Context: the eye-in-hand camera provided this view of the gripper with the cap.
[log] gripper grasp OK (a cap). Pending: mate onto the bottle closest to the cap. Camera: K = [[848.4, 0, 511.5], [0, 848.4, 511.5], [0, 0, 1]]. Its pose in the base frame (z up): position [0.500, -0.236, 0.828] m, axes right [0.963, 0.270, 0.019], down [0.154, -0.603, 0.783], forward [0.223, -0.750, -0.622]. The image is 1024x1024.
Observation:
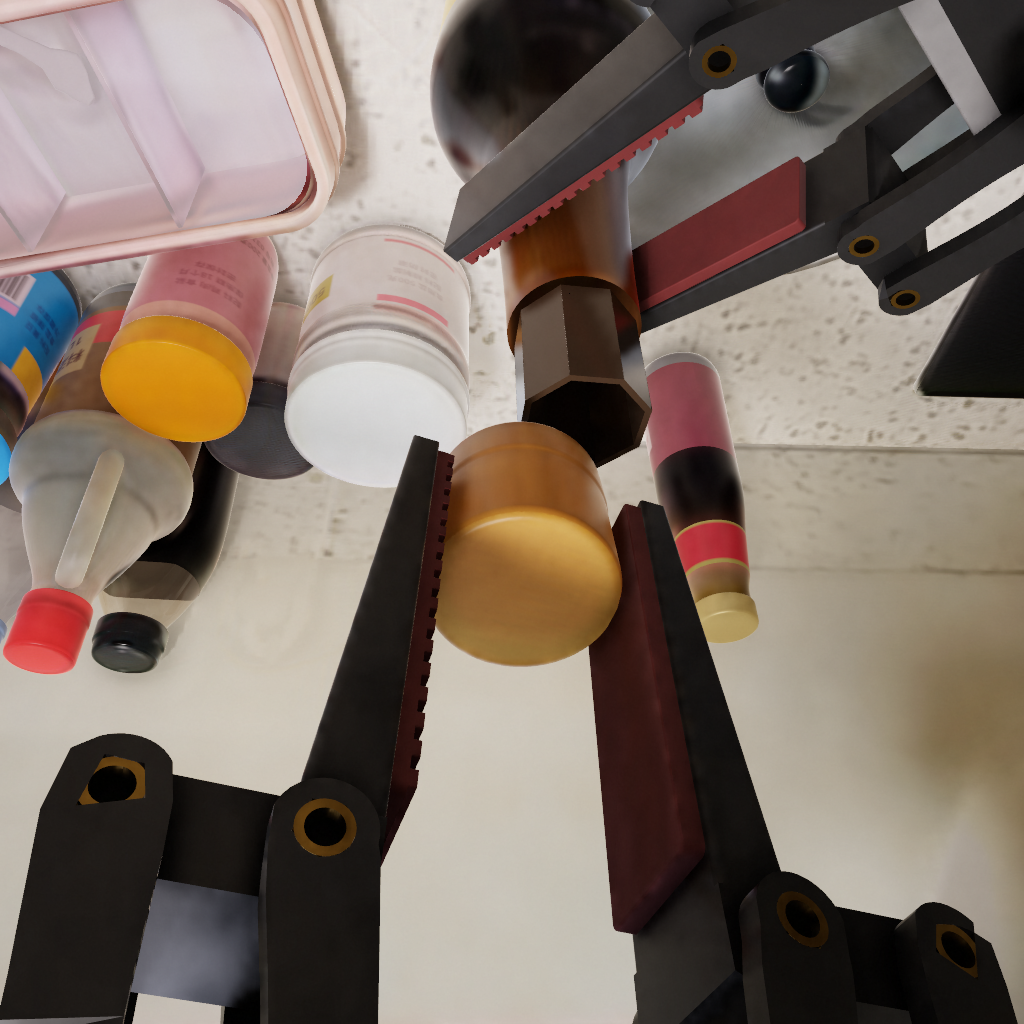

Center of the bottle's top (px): (583, 425)
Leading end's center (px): (518, 494)
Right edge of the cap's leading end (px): (601, 488)
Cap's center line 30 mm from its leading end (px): (522, 587)
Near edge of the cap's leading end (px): (510, 420)
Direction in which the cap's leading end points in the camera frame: [-0.02, -0.54, 0.84]
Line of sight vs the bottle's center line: 46°
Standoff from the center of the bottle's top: 16.2 mm
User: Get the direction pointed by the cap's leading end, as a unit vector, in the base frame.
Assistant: [0.09, -0.31, -0.95]
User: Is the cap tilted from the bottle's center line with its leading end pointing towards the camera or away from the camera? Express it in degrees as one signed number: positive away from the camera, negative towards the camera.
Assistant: 19
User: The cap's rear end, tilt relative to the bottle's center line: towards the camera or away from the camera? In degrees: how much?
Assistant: Towards, 19°
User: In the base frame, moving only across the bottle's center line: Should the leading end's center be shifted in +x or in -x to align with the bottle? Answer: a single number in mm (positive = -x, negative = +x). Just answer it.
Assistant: -12.7
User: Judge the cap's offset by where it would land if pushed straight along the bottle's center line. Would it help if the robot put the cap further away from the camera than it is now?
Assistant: No
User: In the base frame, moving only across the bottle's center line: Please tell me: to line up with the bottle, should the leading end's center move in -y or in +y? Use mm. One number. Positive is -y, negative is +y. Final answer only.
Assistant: -6.6
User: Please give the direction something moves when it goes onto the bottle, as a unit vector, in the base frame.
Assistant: [0.00, 0.00, -1.00]
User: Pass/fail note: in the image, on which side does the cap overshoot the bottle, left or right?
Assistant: Left
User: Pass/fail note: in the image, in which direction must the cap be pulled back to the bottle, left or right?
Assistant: Right
